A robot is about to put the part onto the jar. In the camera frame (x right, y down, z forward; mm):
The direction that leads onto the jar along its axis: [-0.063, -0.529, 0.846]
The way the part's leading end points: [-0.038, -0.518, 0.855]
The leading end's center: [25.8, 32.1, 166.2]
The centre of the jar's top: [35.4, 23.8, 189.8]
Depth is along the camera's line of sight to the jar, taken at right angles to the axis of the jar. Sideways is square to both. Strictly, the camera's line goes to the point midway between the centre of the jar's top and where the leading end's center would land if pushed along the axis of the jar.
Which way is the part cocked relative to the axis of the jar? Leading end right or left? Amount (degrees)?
1 deg right
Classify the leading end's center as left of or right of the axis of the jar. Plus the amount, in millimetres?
8.9 mm left
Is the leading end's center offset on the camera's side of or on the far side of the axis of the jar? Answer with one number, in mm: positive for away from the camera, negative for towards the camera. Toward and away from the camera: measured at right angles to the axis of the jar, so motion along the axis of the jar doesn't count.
-8.7
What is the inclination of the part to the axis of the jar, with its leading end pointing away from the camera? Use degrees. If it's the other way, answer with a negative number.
1
